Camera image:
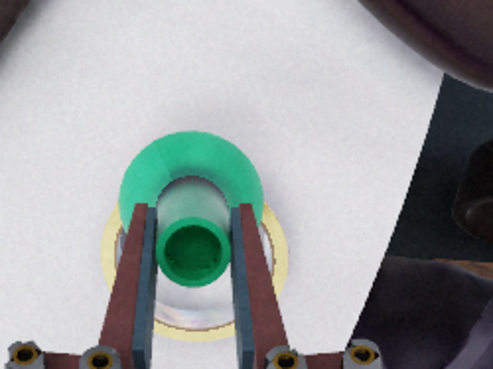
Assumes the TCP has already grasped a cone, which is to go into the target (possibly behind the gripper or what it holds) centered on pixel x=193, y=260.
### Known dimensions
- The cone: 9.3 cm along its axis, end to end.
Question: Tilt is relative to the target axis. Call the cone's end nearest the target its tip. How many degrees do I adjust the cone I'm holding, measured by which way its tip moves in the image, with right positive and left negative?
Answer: 4°

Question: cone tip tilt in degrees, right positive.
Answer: -4

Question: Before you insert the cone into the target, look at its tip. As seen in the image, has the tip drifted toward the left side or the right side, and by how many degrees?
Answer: The left side, 4 degrees

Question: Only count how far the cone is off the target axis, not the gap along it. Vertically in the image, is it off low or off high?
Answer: High

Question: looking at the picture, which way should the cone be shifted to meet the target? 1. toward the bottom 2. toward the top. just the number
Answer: 1

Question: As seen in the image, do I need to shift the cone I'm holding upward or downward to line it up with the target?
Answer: downward
